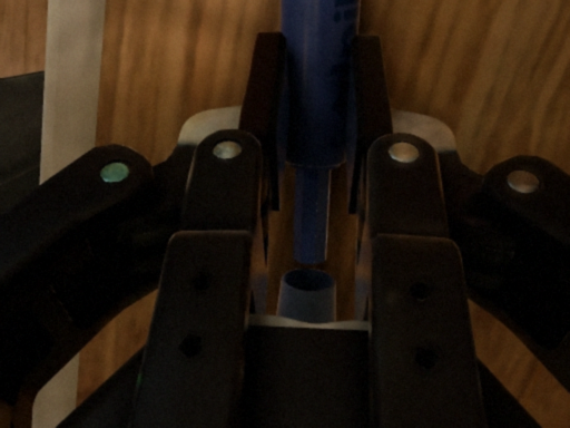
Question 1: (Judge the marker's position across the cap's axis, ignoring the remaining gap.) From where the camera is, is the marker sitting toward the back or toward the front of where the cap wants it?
front
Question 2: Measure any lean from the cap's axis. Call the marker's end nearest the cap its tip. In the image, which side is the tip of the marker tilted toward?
Right
